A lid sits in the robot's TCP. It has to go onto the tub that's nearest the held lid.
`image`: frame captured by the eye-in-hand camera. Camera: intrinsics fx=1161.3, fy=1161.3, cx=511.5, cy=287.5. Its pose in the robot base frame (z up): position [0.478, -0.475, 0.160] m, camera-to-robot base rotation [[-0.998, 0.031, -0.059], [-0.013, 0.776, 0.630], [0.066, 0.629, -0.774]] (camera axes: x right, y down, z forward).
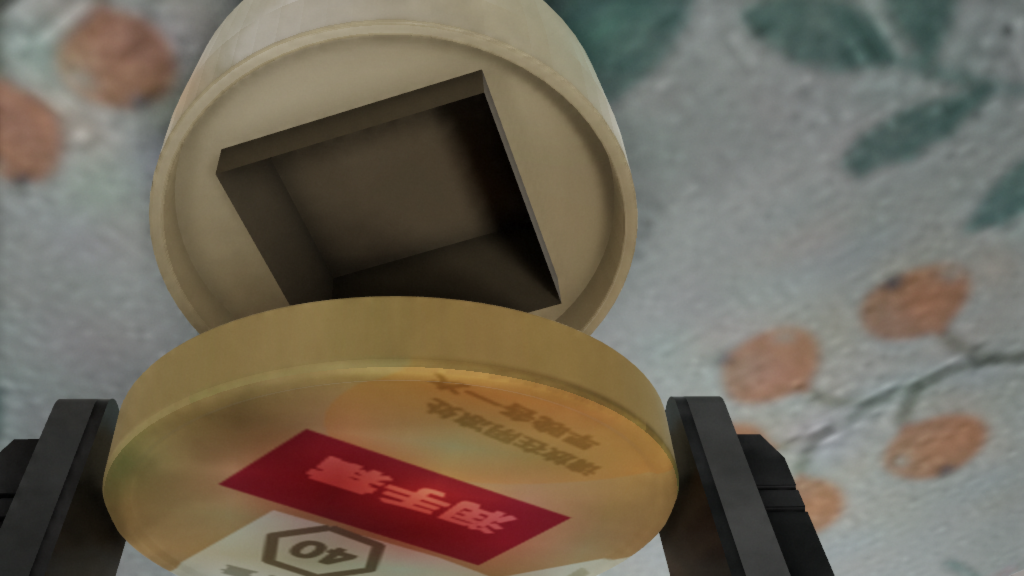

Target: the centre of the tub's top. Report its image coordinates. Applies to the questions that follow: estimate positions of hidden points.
[397, 243]
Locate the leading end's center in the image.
[398, 449]
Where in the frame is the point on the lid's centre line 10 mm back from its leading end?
[397, 517]
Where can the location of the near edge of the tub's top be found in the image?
[401, 18]
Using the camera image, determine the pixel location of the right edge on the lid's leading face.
[662, 449]
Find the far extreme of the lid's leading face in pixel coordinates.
[395, 556]
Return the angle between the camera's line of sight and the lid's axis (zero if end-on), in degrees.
62
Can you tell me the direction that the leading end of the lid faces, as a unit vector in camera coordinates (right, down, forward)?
[-0.05, -0.81, 0.58]
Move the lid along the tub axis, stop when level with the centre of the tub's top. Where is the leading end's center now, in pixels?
[399, 348]
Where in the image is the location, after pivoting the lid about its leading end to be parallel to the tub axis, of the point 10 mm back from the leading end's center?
[397, 506]
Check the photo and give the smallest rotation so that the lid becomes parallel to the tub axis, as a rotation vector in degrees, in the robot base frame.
[15, -1, 0]
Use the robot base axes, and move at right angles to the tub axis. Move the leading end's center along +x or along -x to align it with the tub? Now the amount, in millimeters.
0.7 mm -x
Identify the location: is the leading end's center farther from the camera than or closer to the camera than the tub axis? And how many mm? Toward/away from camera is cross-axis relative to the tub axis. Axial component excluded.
19.8 mm farther
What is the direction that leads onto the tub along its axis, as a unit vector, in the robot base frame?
[0.00, 0.00, -1.00]
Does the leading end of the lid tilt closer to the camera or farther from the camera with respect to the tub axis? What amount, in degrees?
15° closer
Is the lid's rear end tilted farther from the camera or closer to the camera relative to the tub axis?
Farther
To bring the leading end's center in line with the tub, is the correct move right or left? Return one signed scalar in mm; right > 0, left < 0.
-0.5
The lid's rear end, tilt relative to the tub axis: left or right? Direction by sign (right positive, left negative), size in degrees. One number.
0
